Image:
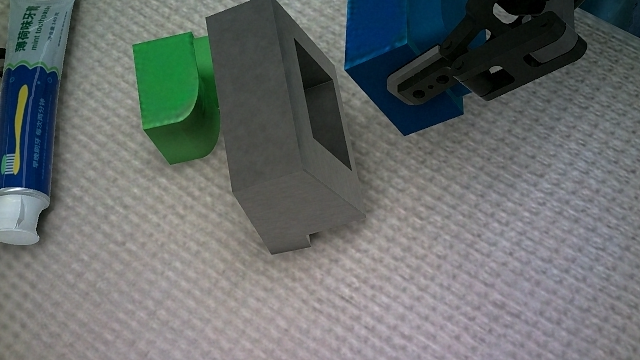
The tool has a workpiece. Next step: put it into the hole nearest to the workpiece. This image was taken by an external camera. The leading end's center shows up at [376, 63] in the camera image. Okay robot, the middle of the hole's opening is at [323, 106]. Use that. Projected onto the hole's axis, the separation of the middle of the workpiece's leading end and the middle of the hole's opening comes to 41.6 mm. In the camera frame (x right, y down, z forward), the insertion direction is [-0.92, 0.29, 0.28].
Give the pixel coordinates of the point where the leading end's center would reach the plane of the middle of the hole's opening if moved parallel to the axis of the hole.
[309, 86]
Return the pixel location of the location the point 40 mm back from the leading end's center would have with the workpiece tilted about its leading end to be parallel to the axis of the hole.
[443, 40]
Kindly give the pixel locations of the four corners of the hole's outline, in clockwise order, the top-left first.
[293, 37], [333, 79], [352, 171], [313, 137]
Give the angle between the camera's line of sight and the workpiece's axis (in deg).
68°
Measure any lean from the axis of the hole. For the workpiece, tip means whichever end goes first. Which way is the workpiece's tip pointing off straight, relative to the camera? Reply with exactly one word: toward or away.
away
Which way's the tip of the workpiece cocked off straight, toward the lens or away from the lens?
Away
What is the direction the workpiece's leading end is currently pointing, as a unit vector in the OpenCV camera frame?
[-0.83, 0.30, 0.47]
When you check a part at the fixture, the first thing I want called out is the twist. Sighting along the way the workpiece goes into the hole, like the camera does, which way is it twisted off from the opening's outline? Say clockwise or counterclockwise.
clockwise
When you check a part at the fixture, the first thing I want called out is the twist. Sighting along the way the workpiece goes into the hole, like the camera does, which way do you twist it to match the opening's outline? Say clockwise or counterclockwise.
counterclockwise
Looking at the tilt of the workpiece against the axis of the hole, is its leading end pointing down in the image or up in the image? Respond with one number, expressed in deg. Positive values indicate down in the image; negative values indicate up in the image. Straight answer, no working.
3
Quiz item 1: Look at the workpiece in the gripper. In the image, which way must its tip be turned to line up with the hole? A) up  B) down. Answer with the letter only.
A
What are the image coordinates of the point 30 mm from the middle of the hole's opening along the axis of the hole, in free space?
[370, 90]
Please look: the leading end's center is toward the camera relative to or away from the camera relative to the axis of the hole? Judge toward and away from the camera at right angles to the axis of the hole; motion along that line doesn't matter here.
toward
